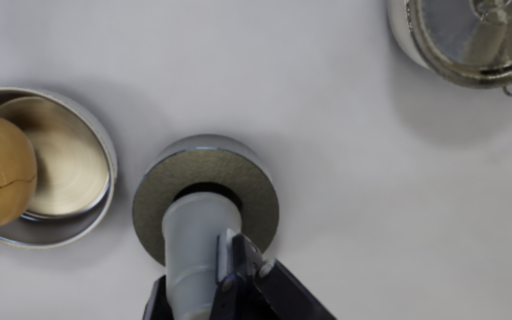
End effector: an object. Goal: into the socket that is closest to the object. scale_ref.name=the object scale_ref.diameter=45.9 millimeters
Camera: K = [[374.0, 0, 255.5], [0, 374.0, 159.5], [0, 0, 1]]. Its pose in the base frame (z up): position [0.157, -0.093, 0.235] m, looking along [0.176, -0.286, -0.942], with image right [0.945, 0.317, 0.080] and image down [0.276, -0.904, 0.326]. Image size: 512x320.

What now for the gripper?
Swing the object's rear end 7° left and 11° to the near side, pivoting on its leading end. Shift the object 2.5 mm right. Then push it straight in.
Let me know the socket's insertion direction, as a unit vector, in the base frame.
[0.00, 0.00, -1.00]
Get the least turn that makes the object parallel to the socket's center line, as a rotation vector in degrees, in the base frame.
[-9, -9, 0]
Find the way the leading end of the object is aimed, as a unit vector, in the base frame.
[-0.15, 0.16, -0.98]
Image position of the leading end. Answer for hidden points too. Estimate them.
(202,222)
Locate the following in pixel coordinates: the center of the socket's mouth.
(207,217)
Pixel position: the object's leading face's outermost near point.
(206,190)
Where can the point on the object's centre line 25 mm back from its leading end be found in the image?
(204,252)
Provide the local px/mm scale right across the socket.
1.6
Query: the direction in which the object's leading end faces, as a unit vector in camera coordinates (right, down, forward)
[-0.17, -0.50, 0.85]
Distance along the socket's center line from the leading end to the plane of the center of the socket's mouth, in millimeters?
6.9 mm
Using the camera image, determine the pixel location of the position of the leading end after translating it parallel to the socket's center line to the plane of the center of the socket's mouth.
(202,217)
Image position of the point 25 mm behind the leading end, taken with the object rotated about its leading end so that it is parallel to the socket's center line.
(199,245)
